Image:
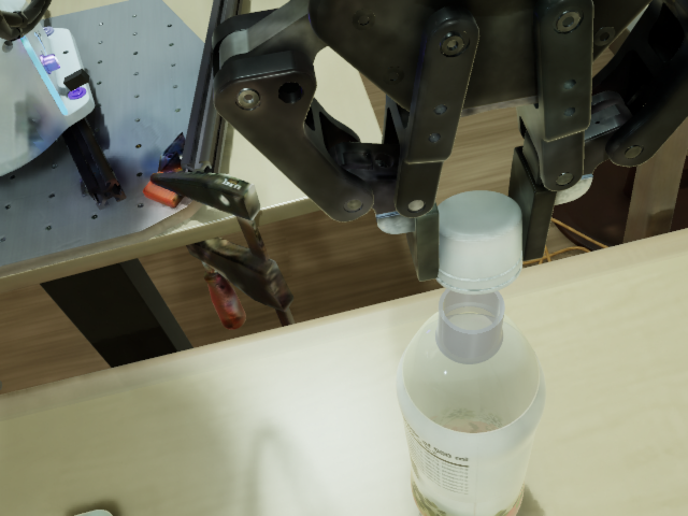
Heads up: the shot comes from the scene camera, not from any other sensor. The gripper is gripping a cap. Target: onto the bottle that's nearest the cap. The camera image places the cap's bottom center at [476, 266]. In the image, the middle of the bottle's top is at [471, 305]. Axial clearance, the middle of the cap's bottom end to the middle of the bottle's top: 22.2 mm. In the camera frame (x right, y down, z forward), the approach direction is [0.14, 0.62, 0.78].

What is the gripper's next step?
Tilt the cap's tail end 3.8° right and 13.9° toward the camera, pivoting on its bottom. Shift the cap 1.3 mm left and 1.8 mm toward the camera. Then slide it straight on.

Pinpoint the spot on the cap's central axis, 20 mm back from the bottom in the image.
[474, 220]

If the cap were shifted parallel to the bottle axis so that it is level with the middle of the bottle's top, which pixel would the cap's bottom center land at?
[475, 301]
